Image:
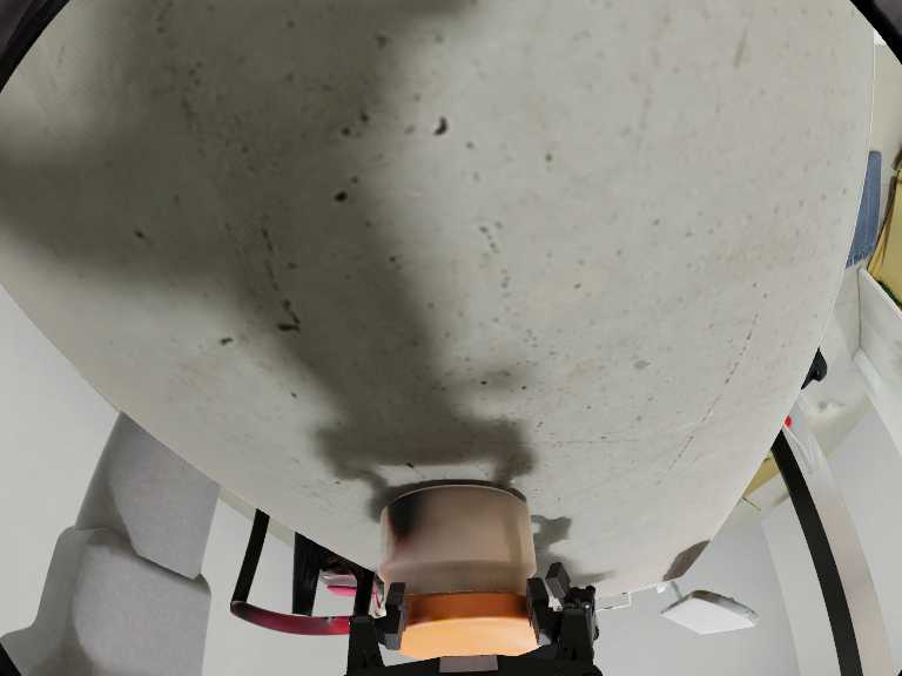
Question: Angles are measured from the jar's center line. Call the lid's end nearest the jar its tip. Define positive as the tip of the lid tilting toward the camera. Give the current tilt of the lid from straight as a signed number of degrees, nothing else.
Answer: -13.0
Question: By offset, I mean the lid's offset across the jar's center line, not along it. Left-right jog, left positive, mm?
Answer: 5.7 mm
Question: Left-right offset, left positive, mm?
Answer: -5.7 mm
